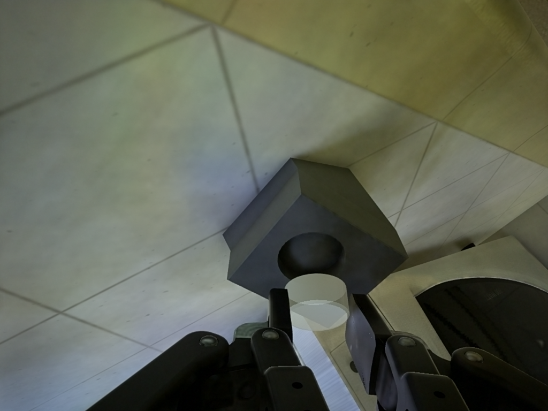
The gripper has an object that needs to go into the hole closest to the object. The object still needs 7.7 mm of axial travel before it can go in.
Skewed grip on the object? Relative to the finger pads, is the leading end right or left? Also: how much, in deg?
0°
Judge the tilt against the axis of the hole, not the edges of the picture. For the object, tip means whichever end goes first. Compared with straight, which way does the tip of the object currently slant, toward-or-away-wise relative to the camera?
Toward the camera
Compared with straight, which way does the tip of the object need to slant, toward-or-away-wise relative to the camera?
Away from the camera
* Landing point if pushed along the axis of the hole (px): [313, 278]
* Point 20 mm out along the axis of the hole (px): [316, 292]
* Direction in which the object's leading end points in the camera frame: [0.01, -0.74, 0.67]
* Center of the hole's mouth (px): [311, 259]
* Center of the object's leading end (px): [315, 290]
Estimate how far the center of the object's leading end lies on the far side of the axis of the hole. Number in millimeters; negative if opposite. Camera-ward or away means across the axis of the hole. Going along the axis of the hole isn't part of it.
11.1
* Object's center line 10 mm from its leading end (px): [316, 311]
